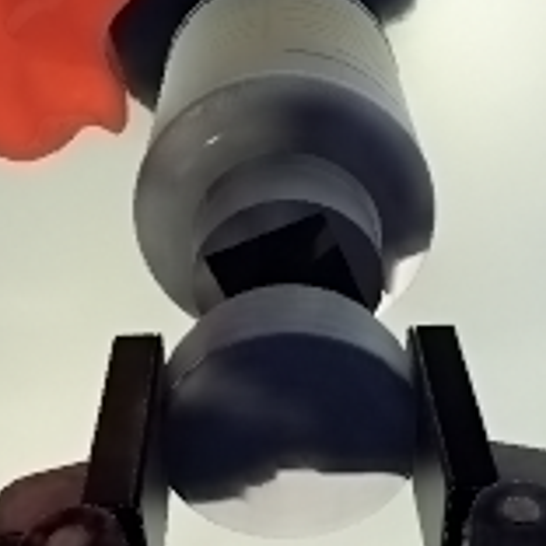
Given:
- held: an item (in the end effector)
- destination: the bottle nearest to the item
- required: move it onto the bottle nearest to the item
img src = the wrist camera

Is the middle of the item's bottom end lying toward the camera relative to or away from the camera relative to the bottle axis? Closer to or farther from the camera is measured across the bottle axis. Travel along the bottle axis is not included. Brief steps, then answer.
Leading end at (288, 381), bottle at (288, 285)
Gap along the axis ≈ 13.2 mm
Pushed straight on, it lands at (287, 334)
Its miss has a component of 49.2 px away from the camera
Scale that way ≈ 4.95 px/mm
Offset = 49.2 / 4.95 = 9.9 mm
Final answer: away
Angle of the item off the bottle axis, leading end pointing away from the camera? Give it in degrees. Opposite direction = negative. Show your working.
If it were straight, the item would be seen about 38° from end-on
It's seen about 37° from end-on
Its tail end leans 38 - 37 = 1° toward the camera, so its leading end points away from the camera
Final answer: 1
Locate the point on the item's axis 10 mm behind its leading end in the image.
(290, 420)
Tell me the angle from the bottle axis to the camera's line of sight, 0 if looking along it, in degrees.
32 degrees
